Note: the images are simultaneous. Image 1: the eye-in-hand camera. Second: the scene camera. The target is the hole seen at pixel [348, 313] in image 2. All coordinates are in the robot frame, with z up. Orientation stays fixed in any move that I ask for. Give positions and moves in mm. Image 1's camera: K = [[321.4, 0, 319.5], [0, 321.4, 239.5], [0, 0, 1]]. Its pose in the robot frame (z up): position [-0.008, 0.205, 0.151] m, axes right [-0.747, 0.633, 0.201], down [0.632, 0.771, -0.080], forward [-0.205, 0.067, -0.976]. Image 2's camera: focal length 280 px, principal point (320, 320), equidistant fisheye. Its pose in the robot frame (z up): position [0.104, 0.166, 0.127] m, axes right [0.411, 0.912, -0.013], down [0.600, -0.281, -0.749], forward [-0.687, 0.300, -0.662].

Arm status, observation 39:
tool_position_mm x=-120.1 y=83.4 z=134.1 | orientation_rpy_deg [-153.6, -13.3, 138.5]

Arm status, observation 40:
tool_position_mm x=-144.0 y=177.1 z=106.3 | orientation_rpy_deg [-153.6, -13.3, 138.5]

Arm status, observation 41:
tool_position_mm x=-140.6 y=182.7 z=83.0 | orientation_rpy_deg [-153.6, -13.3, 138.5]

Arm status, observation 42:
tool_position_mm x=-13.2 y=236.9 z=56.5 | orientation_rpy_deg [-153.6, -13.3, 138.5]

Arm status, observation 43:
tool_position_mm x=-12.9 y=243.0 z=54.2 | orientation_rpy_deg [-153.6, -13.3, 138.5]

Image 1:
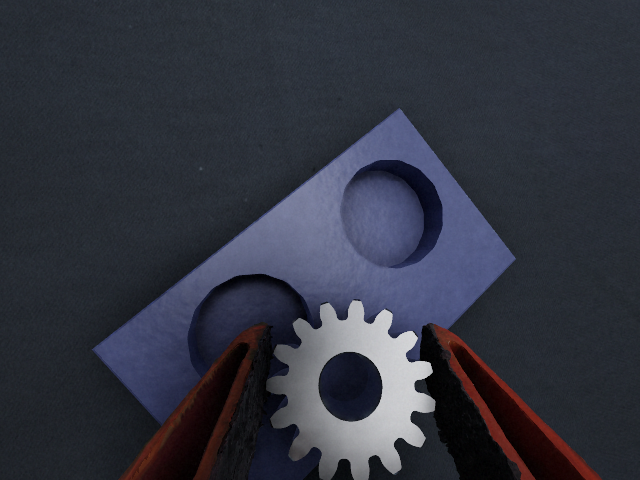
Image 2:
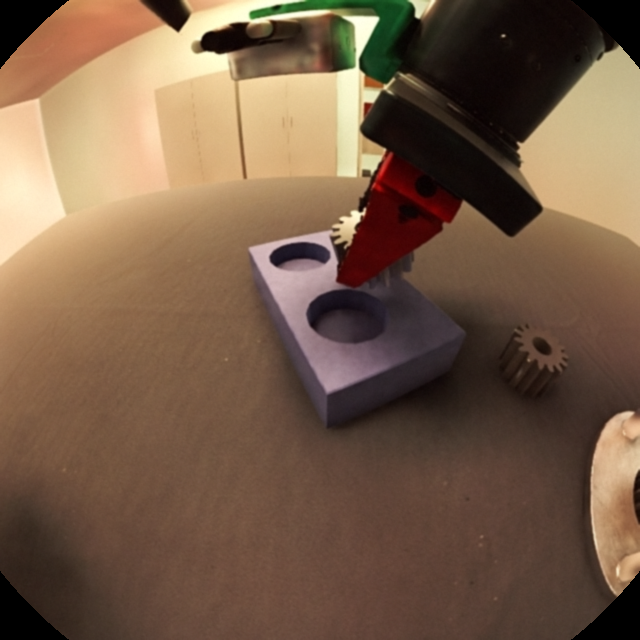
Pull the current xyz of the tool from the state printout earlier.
x=-12.9 y=243.0 z=54.2
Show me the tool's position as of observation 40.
x=-144.0 y=177.1 z=106.3
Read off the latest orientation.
[-153.6, -13.3, 138.5]
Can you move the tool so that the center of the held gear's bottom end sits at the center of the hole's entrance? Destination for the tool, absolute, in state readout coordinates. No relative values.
x=2.4 y=216.8 z=38.1
